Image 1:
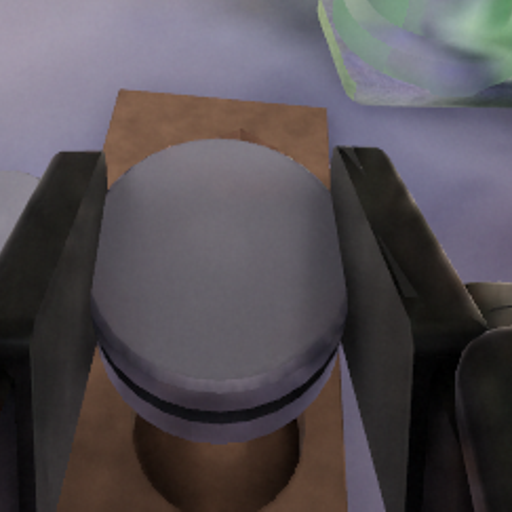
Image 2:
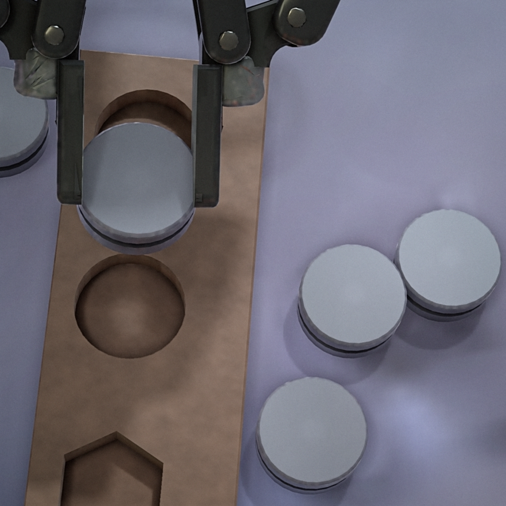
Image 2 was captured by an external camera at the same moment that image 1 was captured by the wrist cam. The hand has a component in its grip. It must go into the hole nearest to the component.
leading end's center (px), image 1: (218, 308)
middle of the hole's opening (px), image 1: (218, 414)
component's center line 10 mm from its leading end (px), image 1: (218, 268)
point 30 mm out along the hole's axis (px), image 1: (224, 340)
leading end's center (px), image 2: (136, 200)
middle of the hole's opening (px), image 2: (129, 305)
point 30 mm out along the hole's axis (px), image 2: (129, 272)
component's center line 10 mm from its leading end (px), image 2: (137, 186)
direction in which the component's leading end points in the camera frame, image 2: [-0.10, 0.35, 0.93]
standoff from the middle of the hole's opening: 60.3 mm
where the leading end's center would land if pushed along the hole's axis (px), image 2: (136, 273)
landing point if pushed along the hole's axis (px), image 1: (206, 474)
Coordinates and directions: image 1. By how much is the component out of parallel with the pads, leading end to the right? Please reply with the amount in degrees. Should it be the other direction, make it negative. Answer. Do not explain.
0.2
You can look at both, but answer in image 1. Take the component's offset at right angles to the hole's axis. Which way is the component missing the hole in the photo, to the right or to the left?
It's missing it to the left.
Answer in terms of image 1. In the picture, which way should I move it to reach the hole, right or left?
right
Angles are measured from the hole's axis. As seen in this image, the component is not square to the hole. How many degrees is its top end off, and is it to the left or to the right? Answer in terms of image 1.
2.0 degrees, to the left
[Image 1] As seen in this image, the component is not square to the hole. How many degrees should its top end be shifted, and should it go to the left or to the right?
2.0 degrees, to the right
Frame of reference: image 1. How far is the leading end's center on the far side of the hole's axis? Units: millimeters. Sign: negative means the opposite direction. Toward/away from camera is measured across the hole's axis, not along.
-10.6
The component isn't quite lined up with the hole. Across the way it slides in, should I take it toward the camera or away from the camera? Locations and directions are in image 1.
away
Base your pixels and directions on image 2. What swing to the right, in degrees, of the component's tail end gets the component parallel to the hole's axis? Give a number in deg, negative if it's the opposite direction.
-2.0
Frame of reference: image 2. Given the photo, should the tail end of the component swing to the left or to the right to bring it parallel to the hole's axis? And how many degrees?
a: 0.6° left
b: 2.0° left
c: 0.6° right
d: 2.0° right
b
